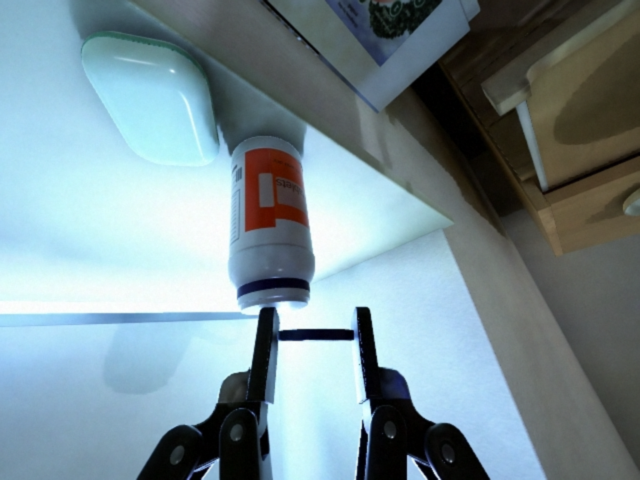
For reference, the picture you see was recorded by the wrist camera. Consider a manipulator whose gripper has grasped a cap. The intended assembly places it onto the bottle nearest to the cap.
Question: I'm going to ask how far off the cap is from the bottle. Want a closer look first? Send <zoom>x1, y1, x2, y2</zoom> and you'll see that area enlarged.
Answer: <zoom>200, 210, 450, 460</zoom>
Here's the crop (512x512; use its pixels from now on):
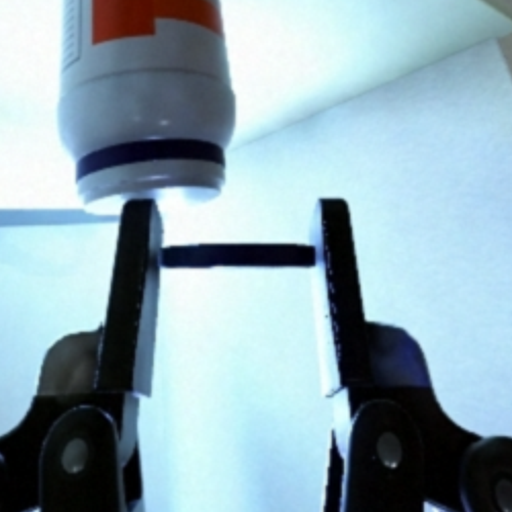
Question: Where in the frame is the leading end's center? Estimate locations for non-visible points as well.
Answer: (239, 247)
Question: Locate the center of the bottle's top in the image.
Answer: (154, 202)
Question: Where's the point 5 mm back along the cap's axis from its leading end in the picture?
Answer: (239, 269)
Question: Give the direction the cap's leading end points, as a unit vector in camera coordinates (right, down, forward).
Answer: [0.00, -0.91, 0.42]
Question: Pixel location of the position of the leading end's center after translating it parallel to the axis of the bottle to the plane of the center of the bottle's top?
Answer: (232, 192)
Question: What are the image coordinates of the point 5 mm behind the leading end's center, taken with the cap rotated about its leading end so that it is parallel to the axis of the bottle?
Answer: (242, 269)
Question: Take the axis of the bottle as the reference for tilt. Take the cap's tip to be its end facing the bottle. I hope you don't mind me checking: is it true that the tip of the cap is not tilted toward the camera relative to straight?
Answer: No
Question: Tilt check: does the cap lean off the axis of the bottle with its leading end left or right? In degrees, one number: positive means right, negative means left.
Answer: 8
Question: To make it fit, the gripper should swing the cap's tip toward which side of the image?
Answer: Left
